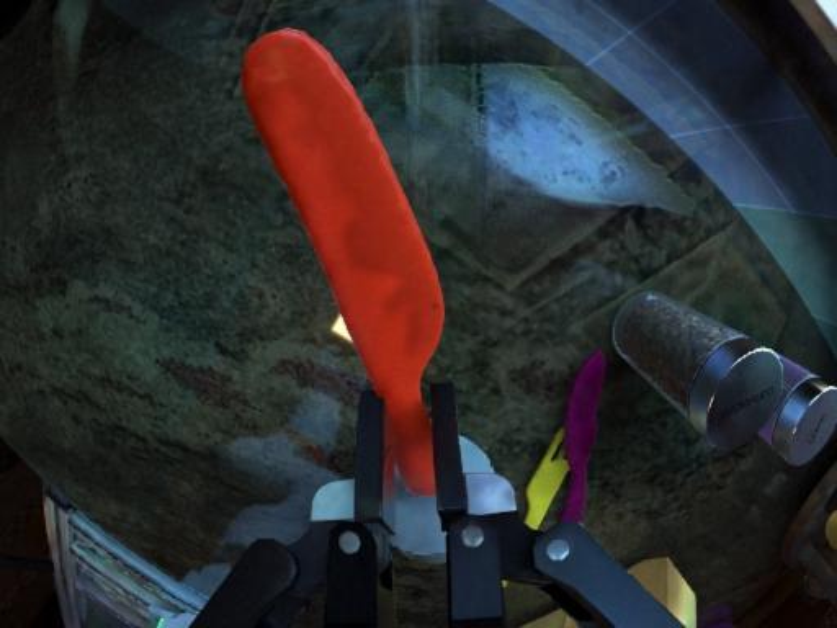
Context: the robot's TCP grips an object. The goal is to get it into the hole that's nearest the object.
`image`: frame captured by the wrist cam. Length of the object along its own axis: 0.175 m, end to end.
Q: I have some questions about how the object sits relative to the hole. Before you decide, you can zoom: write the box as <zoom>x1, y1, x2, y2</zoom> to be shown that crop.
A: <zoom>320, 430, 490, 600</zoom>
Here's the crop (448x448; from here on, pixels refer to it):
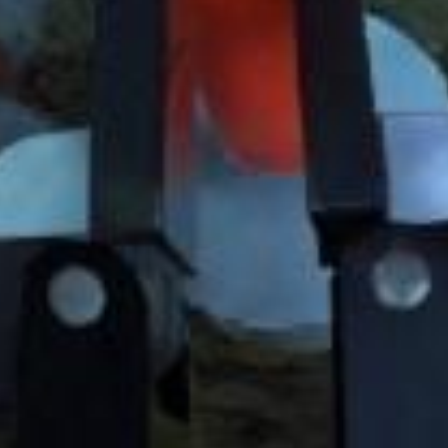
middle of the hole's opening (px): [285, 154]
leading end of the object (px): [292, 170]
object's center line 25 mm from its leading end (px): [275, 118]
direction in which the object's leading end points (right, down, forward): [0.13, 0.70, 0.71]
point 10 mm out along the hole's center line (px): [278, 137]
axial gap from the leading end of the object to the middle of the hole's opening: 4.2 mm
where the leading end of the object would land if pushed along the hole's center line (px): [295, 177]
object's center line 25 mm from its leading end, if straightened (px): [274, 125]
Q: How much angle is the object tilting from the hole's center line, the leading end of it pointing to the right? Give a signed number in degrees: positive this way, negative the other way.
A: -1
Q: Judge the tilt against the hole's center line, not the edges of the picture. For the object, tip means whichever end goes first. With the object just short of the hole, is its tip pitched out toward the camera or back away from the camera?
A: Out toward the camera
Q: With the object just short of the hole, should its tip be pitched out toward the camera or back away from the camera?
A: Back away from the camera
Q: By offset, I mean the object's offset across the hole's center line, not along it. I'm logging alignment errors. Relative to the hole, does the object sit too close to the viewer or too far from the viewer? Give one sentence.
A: It sits too close to the viewer.
